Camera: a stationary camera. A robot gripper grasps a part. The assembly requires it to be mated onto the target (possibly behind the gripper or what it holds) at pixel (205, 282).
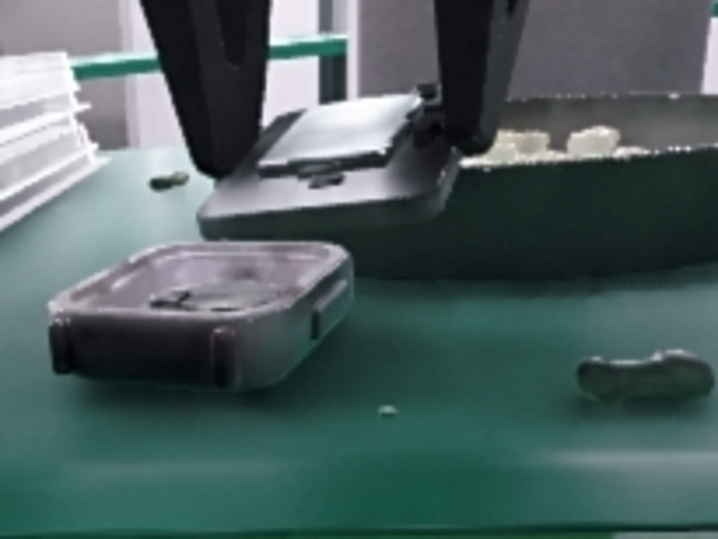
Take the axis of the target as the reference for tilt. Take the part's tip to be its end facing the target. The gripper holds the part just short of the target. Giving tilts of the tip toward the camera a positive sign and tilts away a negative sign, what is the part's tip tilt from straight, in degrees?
-11°
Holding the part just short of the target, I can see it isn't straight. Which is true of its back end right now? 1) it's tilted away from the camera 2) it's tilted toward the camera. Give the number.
2
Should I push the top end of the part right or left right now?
Right
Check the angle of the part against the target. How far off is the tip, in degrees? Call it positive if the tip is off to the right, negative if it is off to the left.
+9°
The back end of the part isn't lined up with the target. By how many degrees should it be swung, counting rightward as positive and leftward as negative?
+9°
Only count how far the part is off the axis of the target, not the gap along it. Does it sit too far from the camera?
No.
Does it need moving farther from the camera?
Yes.
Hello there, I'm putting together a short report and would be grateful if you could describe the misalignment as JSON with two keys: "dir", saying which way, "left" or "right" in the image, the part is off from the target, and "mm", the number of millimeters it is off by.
{"dir": "right", "mm": 19.5}
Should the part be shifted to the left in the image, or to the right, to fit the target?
It should be shifted to the left.
